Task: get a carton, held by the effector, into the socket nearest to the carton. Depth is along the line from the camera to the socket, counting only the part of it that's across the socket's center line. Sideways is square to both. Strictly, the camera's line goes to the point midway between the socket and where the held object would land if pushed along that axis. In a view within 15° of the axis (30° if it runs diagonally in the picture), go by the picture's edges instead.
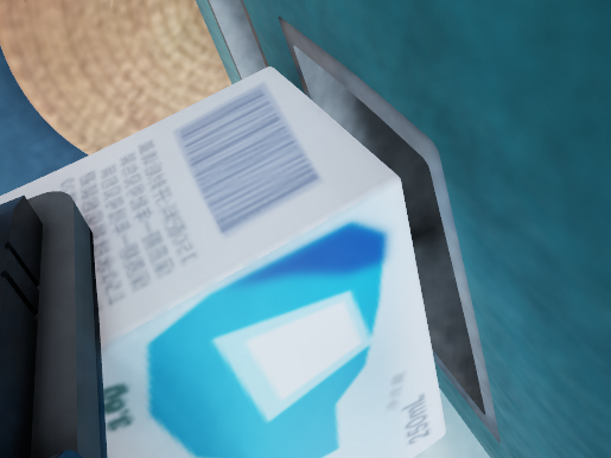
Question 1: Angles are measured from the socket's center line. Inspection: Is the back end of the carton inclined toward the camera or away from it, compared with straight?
The back end is inclined 4.8° toward the camera.
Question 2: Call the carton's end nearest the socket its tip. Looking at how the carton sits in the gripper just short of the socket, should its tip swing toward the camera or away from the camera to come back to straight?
Its tip should swing 4.8° toward the camera.
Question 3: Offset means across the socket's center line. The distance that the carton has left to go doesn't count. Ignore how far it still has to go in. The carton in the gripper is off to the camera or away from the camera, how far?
Away from the camera, 2.3 mm.
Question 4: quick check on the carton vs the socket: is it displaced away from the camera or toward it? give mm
away from the camera, 2.3 mm
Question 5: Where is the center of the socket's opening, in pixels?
[390, 232]
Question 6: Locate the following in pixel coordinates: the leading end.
[361, 249]
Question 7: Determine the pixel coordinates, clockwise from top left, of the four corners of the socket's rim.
[290, 39], [430, 161], [487, 421], [369, 267]
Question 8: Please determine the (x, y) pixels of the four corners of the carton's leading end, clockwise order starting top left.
[271, 62], [407, 179], [450, 436], [336, 285]
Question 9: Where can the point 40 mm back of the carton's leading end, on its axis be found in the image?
[157, 367]
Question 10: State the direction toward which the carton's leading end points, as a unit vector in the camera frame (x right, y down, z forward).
[0.88, -0.42, 0.24]
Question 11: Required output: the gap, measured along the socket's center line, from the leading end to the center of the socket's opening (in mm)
5.7 mm
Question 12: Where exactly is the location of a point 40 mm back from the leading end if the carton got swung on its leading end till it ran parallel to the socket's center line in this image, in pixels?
[161, 367]
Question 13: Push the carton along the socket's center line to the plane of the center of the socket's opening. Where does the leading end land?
[387, 233]
